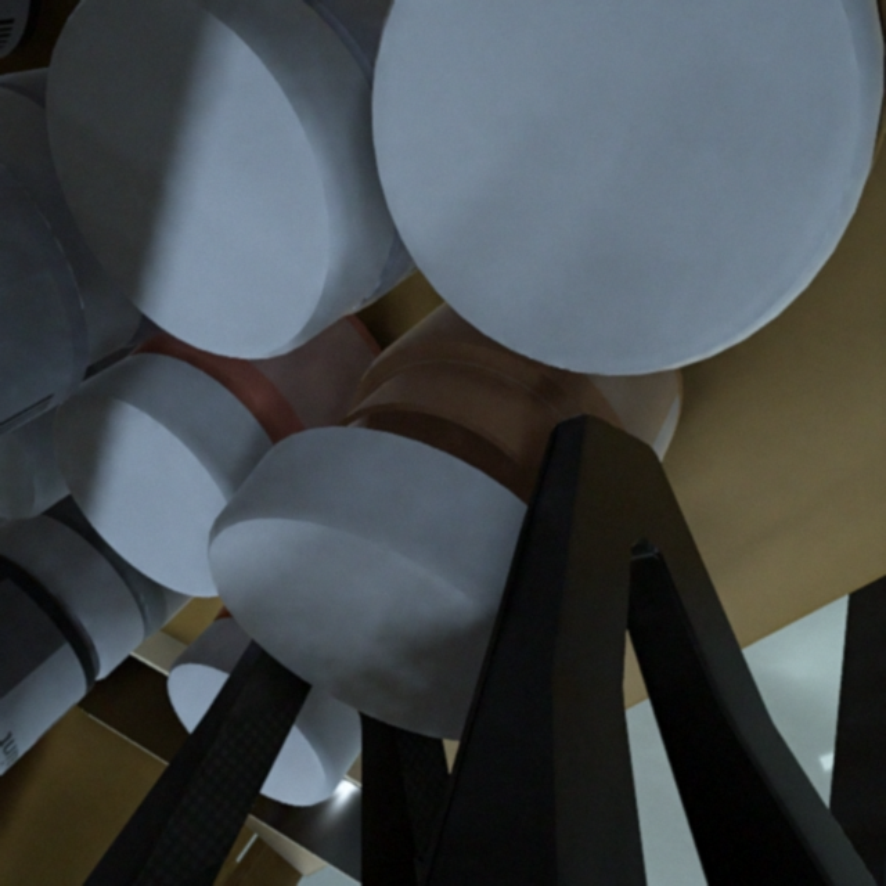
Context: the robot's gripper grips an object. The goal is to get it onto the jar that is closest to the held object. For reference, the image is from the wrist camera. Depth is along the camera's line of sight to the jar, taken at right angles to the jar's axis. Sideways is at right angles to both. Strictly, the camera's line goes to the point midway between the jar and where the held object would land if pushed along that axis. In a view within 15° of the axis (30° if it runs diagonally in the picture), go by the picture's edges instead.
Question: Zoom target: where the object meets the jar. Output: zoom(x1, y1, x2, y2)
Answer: zoom(240, 290, 760, 810)
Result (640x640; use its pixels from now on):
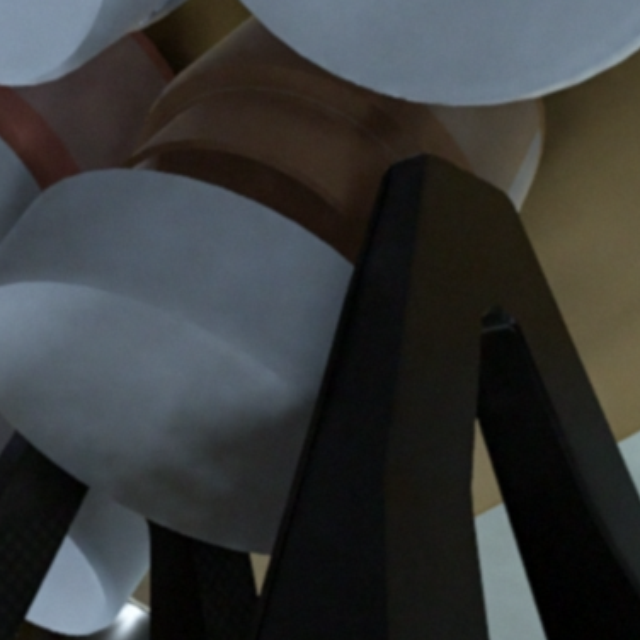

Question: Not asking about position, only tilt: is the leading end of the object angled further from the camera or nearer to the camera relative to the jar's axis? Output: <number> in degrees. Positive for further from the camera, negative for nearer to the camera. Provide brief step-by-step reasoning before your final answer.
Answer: If it were straight, the object would be seen about 51° from end-on
It's seen about 59° from end-on
Its tail end leans 59 - 51 = 8° further from the camera, so its leading end points nearer to the camera
=> -8

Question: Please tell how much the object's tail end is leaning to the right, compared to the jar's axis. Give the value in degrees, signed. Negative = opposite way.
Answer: 9

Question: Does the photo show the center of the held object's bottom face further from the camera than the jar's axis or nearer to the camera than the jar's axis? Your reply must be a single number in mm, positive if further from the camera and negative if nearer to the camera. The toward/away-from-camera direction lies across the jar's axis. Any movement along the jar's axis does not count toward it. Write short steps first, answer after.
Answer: Leading end at (214, 325), jar at (242, 295)
Gap along the axis ≈ 7.7 mm
Pushed straight on, it lands at (246, 283)
Its miss has a component of 12.2 px nearer to the camera
Scale that way ≈ 5.82 px/mm
Offset = 12.2 / 5.82 = 2.1 mm
=> -2.1
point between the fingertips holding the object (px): (273, 244)
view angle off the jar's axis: 49 deg
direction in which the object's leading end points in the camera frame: [0.38, -0.67, 0.64]
